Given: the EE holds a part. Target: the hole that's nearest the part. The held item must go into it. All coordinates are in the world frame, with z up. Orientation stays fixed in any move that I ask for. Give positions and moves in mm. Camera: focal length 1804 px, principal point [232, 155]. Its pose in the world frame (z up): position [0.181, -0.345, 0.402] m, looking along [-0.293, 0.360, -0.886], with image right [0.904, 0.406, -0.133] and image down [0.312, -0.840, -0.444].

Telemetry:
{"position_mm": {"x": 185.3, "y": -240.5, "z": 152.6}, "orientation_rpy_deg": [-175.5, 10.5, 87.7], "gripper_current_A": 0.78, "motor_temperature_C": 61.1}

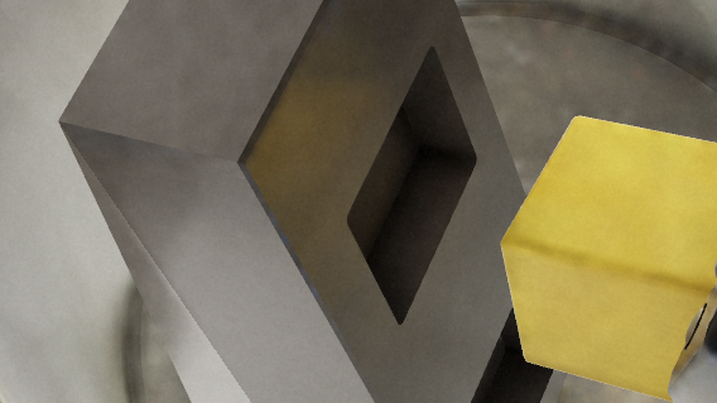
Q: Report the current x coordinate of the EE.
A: 185.3
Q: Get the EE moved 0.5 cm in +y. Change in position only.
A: {"x": 0.0, "y": 5.0, "z": 0.0}
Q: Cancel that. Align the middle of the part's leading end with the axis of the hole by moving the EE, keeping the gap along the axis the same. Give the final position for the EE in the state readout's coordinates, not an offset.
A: {"x": 183.5, "y": -240.7, "z": 159.9}
